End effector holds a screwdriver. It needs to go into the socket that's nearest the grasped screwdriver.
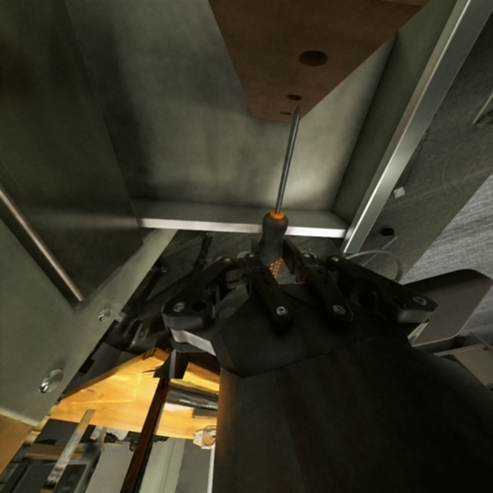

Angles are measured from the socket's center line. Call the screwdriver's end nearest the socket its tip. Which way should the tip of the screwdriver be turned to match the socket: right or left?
Right
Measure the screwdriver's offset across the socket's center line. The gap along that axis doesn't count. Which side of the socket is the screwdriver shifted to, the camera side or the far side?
The far side, 2.7 mm.
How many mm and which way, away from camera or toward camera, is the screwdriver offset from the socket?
2.7 mm away from the camera.
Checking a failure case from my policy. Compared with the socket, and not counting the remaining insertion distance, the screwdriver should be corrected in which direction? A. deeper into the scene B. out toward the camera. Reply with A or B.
B
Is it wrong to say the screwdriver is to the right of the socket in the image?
No
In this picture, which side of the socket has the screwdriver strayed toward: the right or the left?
It has strayed toward the right.
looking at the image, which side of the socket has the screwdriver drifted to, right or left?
right
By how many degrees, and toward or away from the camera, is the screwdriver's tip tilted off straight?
11.3 degrees, toward the camera.
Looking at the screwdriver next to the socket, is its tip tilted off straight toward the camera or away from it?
Its tip is tilted off toward the camera.
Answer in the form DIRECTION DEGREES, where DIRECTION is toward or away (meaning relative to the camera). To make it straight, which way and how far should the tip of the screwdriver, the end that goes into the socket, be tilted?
away 11.3
